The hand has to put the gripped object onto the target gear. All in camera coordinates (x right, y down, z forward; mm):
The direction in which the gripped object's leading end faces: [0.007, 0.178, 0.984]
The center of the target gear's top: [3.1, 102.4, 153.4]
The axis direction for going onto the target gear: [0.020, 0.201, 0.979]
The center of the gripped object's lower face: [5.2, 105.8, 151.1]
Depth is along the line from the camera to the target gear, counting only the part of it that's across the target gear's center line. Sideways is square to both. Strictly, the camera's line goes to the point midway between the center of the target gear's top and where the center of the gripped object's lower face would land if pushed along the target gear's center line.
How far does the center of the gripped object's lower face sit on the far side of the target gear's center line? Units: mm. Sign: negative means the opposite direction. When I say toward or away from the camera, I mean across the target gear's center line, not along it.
4

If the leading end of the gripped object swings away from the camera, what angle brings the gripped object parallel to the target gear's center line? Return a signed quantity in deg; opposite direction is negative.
1

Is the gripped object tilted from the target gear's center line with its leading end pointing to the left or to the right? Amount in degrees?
1° left

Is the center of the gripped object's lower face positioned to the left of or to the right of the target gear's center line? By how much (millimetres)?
2 mm right
